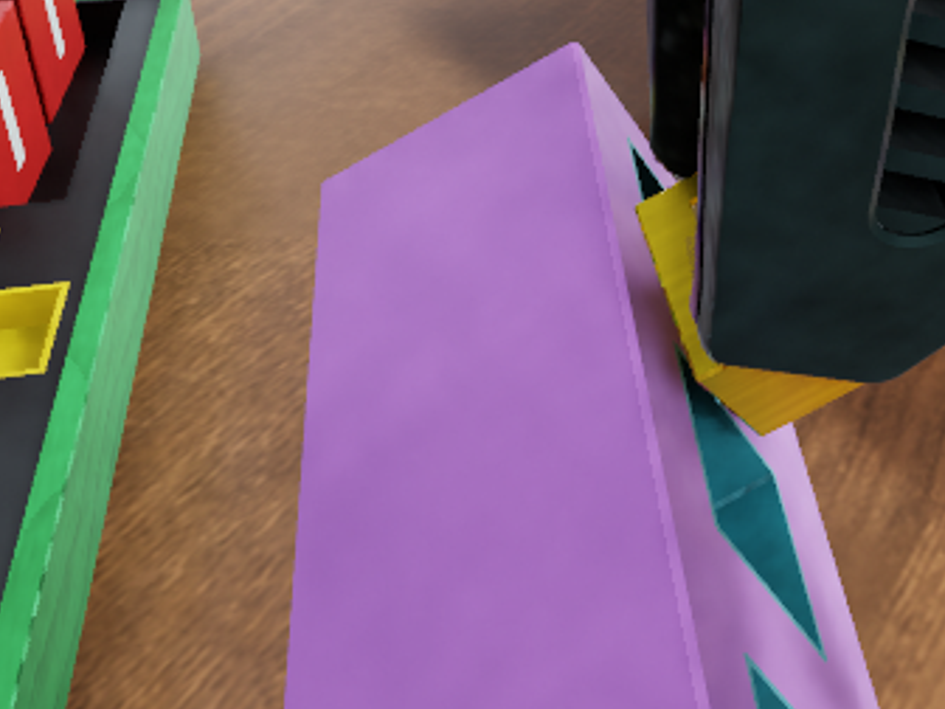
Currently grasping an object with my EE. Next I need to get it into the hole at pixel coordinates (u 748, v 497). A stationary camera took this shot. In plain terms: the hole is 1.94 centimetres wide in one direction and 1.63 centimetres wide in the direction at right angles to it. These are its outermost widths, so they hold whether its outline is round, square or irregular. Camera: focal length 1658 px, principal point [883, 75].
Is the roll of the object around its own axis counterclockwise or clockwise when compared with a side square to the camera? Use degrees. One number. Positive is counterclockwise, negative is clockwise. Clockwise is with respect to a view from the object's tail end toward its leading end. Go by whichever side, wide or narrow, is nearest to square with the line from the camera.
-31
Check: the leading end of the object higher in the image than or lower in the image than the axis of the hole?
Higher
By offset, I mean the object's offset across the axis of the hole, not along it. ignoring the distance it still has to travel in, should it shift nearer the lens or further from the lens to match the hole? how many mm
further from the lens, 2 mm
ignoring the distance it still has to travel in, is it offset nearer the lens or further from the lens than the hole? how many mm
nearer the lens, 2 mm
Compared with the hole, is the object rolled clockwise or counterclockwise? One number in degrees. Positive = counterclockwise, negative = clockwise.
22
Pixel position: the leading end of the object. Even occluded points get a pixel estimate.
[696, 322]
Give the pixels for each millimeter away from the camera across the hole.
2.9
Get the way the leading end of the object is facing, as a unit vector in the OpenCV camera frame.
[-0.88, 0.47, 0.04]
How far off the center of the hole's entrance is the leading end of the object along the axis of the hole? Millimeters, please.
3 mm
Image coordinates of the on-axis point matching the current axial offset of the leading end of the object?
[783, 478]
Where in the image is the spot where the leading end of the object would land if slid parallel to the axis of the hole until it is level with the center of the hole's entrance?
[661, 342]
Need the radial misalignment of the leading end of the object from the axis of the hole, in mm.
14
